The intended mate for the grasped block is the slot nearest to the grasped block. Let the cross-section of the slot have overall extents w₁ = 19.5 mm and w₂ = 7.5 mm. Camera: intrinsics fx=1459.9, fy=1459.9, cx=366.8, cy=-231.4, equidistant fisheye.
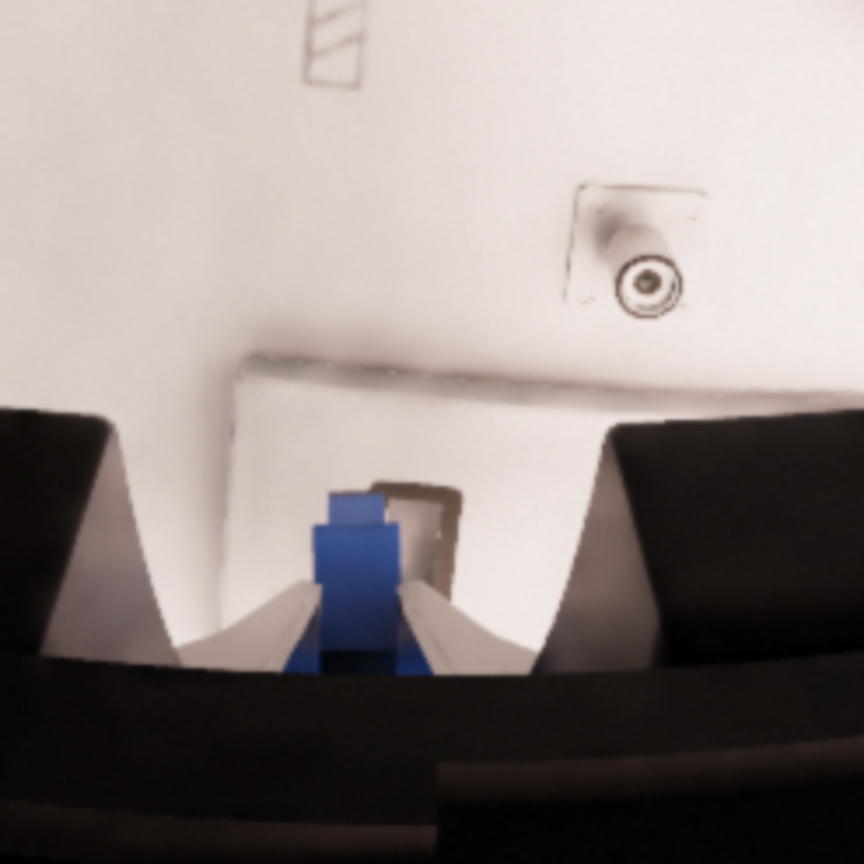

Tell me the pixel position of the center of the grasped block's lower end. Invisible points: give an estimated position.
[358, 554]
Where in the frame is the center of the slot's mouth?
[408, 562]
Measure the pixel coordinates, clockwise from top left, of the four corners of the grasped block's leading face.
[327, 491], [384, 489], [388, 614], [334, 615]
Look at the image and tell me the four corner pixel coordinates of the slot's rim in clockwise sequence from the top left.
[387, 497], [443, 503], [429, 624], [374, 618]
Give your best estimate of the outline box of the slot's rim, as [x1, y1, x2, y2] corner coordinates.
[374, 497, 443, 624]
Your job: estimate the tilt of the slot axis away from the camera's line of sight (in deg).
28 deg
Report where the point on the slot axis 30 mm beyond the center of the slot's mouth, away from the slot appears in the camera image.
[392, 678]
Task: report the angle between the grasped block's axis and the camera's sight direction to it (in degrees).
33 deg
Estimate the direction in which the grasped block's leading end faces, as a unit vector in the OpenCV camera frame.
[-0.01, -0.04, 1.00]
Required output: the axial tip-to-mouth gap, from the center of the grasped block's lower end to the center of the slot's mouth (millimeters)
21.0 mm
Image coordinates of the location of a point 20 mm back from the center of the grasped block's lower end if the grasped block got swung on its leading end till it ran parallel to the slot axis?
[341, 638]
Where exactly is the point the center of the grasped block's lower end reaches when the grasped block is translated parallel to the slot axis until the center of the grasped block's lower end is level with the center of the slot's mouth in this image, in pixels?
[373, 482]
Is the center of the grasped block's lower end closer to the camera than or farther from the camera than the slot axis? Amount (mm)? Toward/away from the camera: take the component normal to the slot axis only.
Closer, 11.4 mm
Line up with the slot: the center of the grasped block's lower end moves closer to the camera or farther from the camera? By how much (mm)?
Farther, 11.4 mm
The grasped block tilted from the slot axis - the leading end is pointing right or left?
Left
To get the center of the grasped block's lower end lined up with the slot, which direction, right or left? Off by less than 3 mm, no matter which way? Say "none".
Right
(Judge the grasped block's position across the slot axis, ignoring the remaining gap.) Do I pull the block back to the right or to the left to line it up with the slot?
right
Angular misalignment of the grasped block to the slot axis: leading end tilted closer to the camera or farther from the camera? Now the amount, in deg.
Closer, 4 deg
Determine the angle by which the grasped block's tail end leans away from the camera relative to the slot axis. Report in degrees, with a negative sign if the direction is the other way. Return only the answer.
4
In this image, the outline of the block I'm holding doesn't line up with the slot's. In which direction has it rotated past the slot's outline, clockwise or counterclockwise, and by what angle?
Counterclockwise, 7°.
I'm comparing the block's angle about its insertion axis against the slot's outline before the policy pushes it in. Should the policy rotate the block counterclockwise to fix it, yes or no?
No.
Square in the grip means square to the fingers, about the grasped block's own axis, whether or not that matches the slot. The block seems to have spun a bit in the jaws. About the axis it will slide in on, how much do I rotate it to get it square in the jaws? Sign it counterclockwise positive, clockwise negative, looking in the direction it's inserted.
-3°
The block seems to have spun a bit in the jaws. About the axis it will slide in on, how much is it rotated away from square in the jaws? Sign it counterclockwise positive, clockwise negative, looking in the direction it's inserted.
3°
